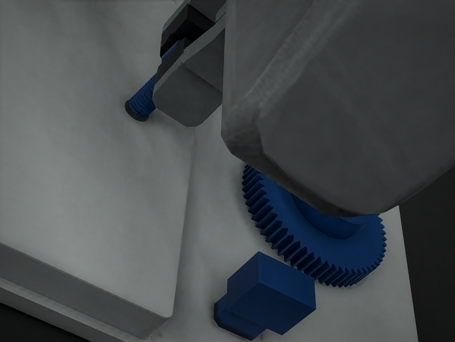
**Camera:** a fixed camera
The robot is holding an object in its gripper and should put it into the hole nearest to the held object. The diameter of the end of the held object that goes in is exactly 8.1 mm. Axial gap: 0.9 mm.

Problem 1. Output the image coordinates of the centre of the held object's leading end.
x=138, y=108
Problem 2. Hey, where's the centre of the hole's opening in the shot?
x=136, y=110
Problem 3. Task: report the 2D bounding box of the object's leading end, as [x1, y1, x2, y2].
[128, 98, 148, 118]
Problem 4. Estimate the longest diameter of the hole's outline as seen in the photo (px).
27 px
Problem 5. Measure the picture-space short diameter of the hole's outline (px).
16 px
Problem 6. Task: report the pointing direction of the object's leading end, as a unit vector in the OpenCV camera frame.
[-0.66, 0.55, 0.51]
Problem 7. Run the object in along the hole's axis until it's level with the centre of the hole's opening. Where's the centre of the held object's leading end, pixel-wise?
x=136, y=110
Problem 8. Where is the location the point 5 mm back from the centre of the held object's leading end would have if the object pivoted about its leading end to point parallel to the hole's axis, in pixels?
x=145, y=98
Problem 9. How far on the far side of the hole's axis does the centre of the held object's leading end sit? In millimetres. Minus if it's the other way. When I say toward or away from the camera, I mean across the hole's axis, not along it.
0
